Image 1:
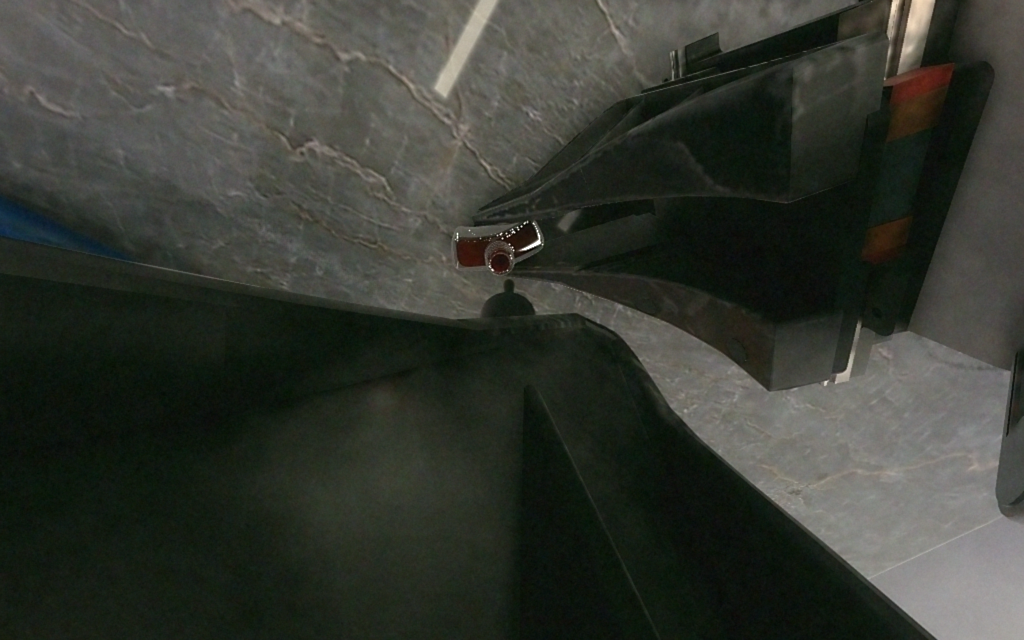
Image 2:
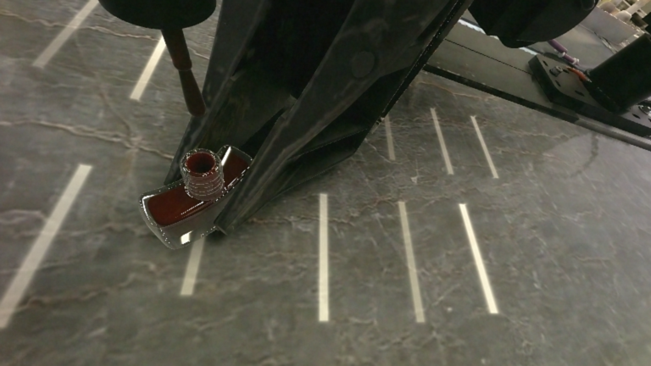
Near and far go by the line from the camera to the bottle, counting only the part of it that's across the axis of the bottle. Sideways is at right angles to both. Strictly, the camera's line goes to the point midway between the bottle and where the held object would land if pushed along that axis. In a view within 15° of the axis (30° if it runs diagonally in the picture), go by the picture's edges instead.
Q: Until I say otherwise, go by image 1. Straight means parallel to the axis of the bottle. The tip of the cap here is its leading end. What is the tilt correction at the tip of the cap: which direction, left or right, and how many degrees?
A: Left, 5.4°

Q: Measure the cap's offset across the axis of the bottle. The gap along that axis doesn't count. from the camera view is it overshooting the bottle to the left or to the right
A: to the right

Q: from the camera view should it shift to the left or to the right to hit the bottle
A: to the left
